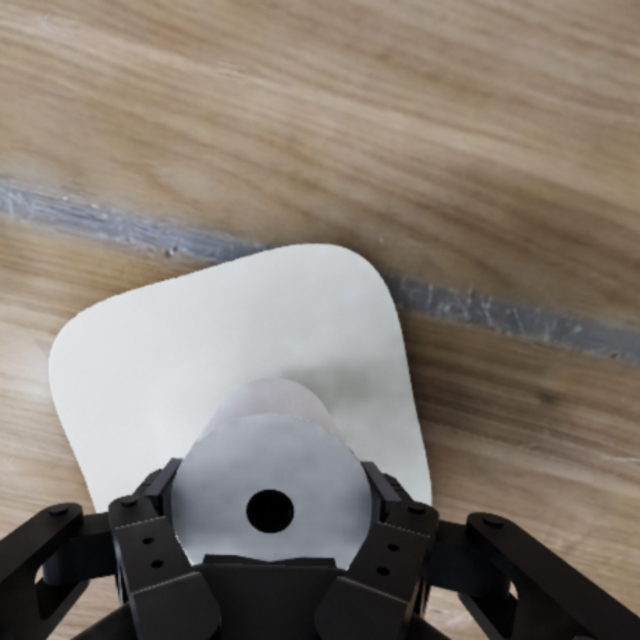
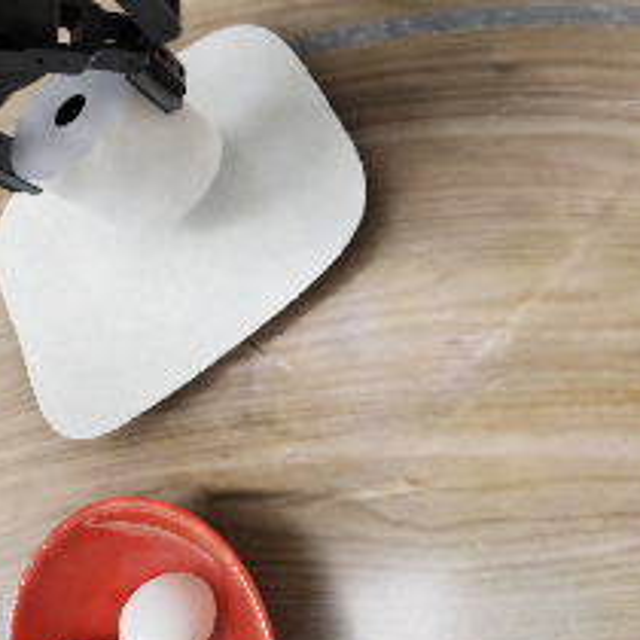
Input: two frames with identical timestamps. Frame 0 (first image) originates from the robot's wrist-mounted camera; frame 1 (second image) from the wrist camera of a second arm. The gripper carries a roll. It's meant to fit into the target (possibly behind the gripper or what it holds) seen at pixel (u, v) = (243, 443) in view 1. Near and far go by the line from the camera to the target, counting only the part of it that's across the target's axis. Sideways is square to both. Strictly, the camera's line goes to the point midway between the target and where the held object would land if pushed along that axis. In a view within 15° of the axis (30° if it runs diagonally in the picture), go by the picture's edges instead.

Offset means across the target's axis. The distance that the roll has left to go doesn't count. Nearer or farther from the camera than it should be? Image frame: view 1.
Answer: nearer
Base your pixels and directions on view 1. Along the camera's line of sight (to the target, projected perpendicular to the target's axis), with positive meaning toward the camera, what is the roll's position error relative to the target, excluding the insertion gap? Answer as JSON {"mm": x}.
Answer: {"mm": 11.0}
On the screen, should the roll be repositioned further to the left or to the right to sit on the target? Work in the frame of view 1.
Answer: It should be repositioned further to the left.
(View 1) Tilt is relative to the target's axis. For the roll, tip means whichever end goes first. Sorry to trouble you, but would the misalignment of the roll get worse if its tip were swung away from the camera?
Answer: No
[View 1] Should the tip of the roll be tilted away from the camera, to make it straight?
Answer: Yes
